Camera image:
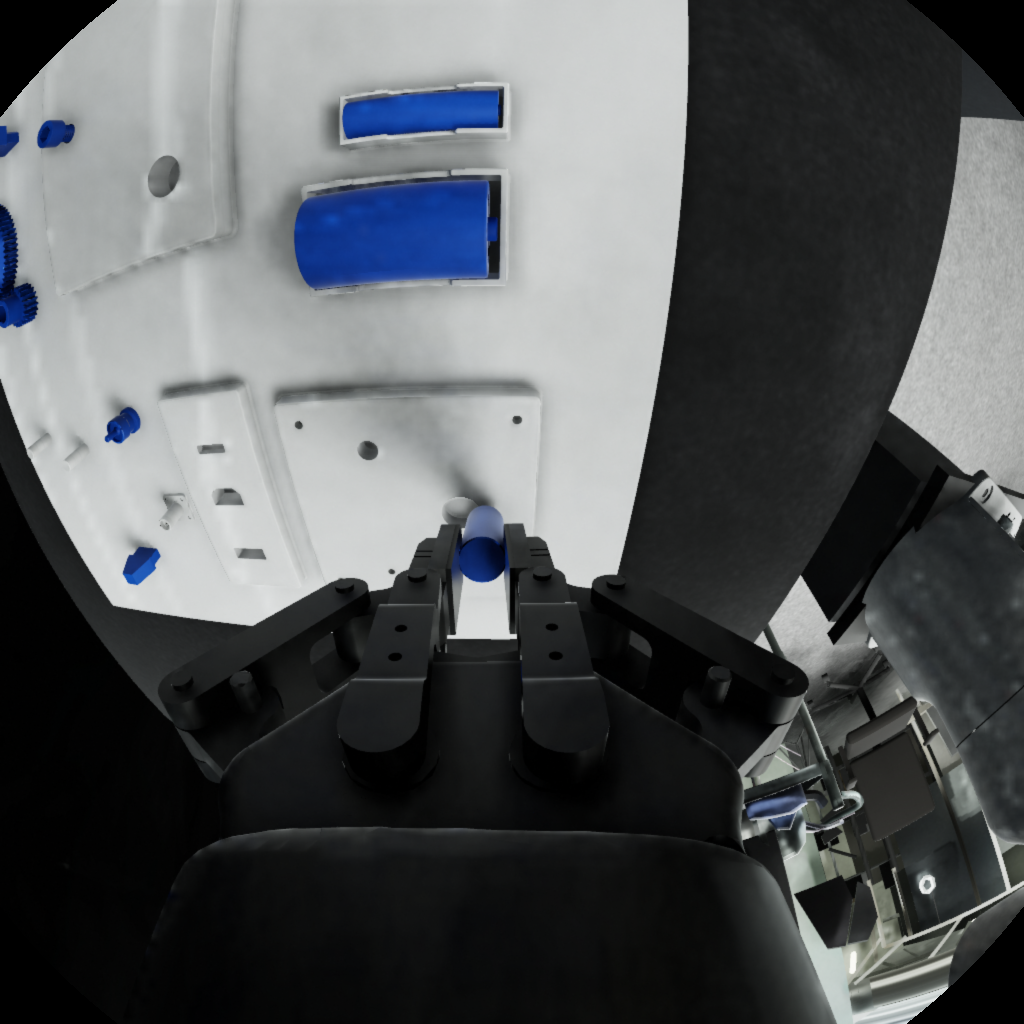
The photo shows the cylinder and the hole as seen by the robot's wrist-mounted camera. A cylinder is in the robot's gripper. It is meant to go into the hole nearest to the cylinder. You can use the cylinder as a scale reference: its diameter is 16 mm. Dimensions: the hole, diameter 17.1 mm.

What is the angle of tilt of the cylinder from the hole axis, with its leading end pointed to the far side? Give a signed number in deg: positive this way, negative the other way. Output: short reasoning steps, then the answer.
If it were straight, the cylinder would be seen about 38° from end-on
It's seen about 14° from end-on
Its rear end leans 38 - 14 = 24° to the near side, so its leading end points to the far side
Final answer: 24
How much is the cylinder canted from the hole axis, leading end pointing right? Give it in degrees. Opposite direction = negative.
2
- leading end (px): (485, 523)
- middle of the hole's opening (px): (460, 513)
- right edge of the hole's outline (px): (480, 514)
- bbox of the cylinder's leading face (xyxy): [466, 505, 503, 541]
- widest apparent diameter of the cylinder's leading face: 37 px
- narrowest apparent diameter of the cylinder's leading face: 36 px
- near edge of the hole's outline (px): (461, 497)
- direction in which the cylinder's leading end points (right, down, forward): [-0.04, -0.22, 0.97]
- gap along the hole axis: 6.5 mm
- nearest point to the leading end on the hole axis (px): (459, 522)
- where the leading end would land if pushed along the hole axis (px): (485, 514)
